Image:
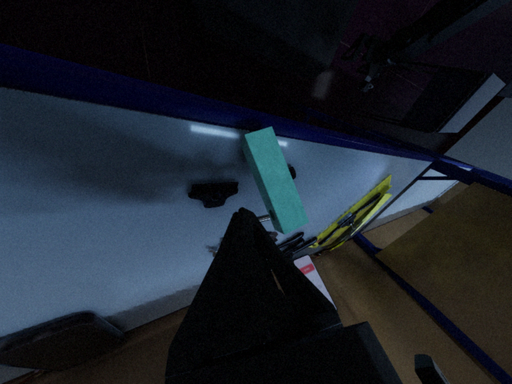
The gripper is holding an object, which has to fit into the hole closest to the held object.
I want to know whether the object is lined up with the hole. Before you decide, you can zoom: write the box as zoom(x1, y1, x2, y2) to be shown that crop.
zoom(220, 160, 320, 260)
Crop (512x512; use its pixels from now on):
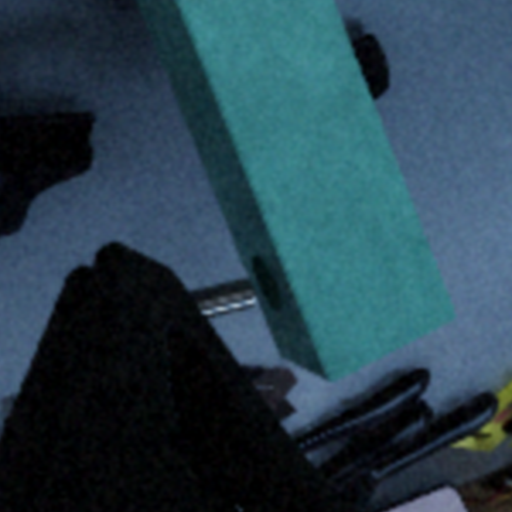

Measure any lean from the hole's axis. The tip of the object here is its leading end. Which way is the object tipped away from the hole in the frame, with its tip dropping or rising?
dropping

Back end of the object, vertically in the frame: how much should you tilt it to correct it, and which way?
12°, down
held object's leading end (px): (252, 291)
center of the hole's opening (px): (266, 282)
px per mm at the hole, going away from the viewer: 1.7
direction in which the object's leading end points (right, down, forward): [0.96, -0.19, 0.19]
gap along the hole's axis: 3.3 mm
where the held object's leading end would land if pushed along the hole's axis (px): (270, 283)
